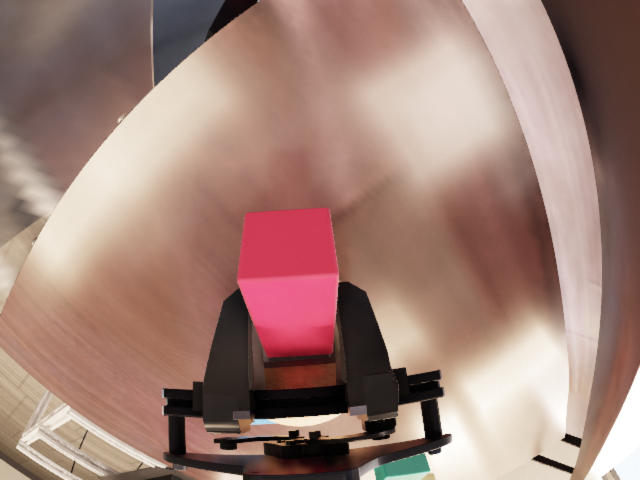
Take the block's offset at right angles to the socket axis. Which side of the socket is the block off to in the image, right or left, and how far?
Right, 2.0 mm
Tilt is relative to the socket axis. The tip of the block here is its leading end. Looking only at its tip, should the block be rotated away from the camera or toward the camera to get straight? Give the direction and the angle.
Toward the camera, 5°
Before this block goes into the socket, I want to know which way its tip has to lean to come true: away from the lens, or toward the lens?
Toward the lens
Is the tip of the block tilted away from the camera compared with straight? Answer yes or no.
yes
